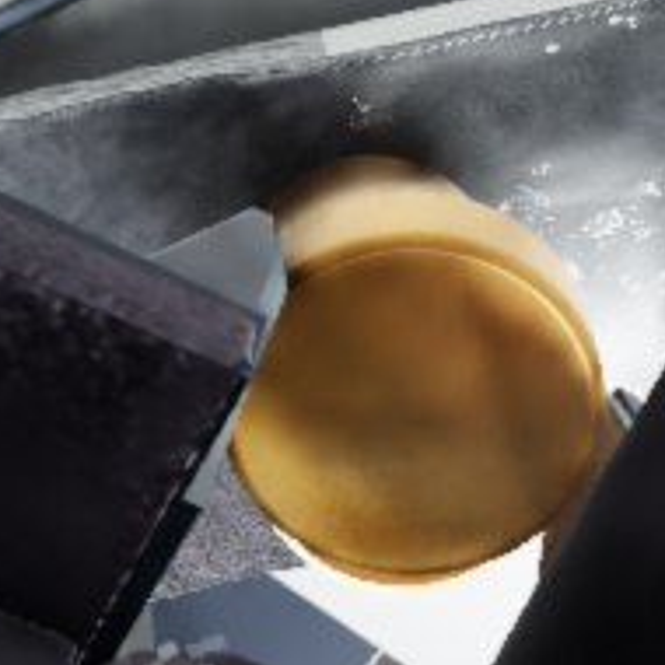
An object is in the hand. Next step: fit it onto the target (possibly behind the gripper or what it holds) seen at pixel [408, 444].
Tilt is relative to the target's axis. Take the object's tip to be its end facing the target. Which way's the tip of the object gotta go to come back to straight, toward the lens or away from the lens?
Away
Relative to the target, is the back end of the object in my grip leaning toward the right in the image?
No
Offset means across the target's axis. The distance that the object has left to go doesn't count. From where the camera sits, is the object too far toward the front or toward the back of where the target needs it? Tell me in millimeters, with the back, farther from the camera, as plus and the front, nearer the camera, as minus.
-9.8 mm
